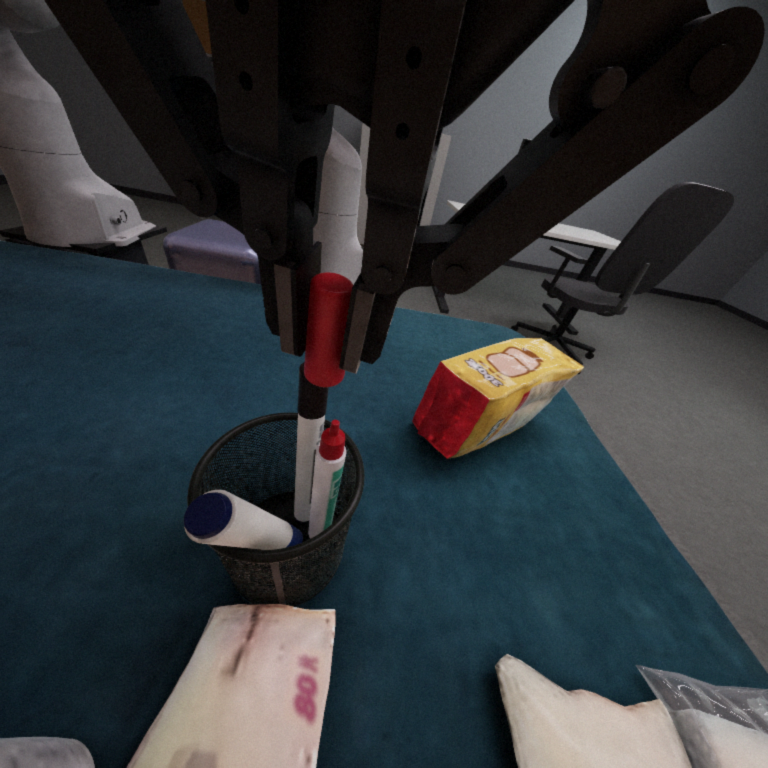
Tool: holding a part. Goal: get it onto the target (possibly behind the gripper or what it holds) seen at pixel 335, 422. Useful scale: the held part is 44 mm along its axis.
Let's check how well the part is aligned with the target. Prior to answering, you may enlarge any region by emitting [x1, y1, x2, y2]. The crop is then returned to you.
[250, 290, 400, 440]
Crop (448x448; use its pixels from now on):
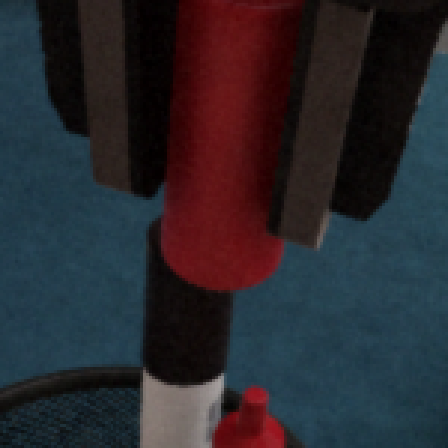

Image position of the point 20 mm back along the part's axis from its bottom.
[232, 141]

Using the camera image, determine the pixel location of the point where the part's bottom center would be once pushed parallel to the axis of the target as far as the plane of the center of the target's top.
[216, 375]

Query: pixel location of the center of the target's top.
[255, 394]

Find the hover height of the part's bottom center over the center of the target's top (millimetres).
27.6

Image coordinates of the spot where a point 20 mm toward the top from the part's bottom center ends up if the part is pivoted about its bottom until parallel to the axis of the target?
[228, 127]

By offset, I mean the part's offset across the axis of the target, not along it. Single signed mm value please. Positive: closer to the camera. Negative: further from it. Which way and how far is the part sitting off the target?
-3.9

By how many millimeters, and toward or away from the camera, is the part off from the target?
3.9 mm away from the camera.

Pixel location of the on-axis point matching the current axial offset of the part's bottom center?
[267, 265]

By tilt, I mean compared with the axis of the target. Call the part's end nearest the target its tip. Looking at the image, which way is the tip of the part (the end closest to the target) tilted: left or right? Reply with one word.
left

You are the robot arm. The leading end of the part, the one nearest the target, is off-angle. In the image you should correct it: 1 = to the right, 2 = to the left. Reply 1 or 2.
1

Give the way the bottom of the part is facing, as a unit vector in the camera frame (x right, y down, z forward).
[-0.21, 0.65, 0.73]

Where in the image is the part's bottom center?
[222, 246]

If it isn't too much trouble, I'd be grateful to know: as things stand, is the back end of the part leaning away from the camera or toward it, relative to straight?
Toward

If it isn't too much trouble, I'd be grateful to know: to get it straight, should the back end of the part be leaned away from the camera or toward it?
Away

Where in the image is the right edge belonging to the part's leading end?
[282, 251]

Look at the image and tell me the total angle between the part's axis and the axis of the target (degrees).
9
